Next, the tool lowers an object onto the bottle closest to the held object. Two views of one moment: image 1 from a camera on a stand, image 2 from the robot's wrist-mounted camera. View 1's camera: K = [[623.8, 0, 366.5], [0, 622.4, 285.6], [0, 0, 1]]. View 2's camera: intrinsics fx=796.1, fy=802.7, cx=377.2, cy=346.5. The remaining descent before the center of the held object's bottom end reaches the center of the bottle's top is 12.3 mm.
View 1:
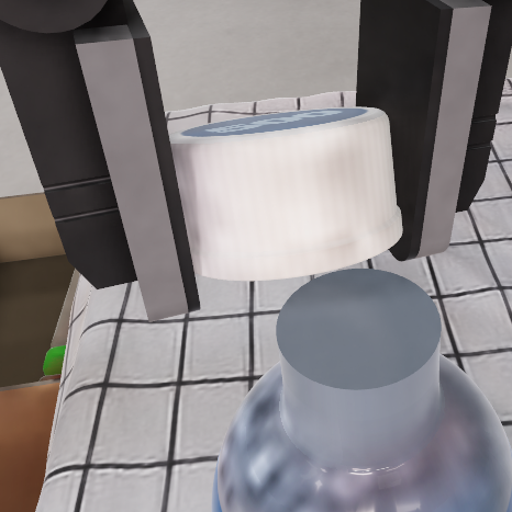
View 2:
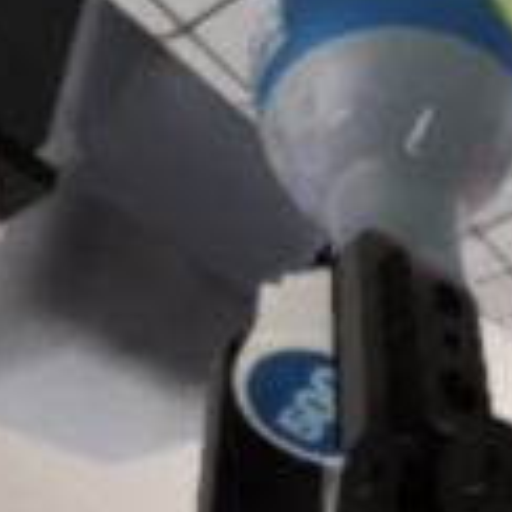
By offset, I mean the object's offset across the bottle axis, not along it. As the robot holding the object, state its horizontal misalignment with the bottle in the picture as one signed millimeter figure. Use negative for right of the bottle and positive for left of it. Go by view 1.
+8.3 mm
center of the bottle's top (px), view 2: (398, 283)
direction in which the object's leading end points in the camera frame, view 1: [0.11, 0.93, 0.35]
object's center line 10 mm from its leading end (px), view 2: (328, 377)
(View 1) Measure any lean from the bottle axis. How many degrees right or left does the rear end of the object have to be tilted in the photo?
2.5° right.
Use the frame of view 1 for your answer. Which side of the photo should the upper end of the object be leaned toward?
The right.
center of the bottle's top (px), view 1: (358, 323)
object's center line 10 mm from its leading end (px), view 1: (283, 173)
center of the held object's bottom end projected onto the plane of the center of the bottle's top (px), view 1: (302, 302)
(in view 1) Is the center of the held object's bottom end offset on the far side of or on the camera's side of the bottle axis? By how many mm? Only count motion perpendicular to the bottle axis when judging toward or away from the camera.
5.6 mm to the far side
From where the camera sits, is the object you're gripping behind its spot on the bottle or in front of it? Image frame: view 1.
Behind
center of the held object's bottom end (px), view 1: (294, 242)
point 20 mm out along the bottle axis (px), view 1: (353, 218)
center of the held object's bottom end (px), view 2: (344, 339)
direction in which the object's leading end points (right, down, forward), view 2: [0.24, -0.65, 0.72]
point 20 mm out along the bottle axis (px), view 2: (400, 378)
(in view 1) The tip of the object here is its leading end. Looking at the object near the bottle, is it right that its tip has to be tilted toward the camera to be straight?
No
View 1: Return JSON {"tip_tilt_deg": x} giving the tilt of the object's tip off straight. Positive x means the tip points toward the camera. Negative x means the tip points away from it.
{"tip_tilt_deg": 23.1}
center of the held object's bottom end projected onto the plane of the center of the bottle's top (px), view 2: (345, 282)
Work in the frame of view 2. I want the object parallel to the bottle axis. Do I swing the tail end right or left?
right
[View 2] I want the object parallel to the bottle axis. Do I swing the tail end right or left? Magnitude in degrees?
14.3° right
